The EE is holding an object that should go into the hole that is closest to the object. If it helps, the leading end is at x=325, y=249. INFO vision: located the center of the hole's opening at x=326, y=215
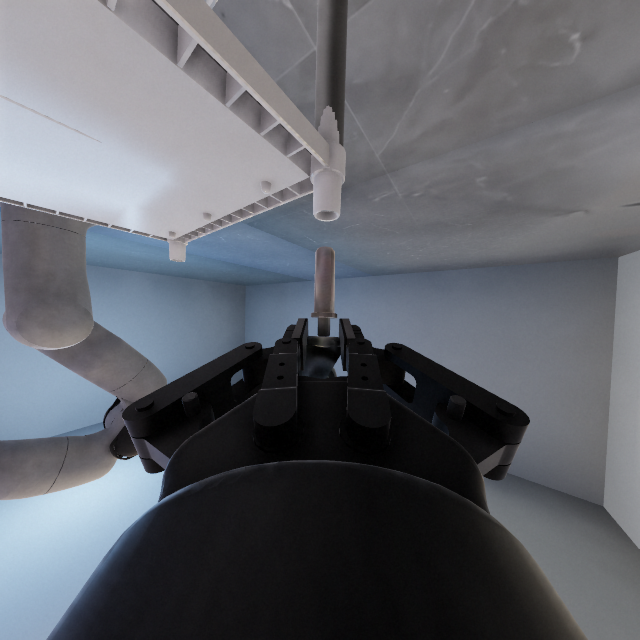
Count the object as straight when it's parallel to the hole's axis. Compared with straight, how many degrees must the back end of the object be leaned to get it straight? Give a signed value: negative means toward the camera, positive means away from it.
+5°

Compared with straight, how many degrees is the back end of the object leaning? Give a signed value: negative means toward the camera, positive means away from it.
-5°

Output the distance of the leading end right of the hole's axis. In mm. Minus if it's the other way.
-0.2

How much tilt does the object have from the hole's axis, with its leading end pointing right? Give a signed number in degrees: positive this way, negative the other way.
0

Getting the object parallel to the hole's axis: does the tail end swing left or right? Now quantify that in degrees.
0°
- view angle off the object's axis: 69°
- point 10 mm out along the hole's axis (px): x=326, y=229
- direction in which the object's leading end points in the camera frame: [0.04, -1.00, 0.05]
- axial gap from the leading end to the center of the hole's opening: 25.7 mm
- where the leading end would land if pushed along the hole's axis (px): x=326, y=214
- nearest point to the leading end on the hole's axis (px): x=325, y=250
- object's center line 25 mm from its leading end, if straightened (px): x=324, y=283
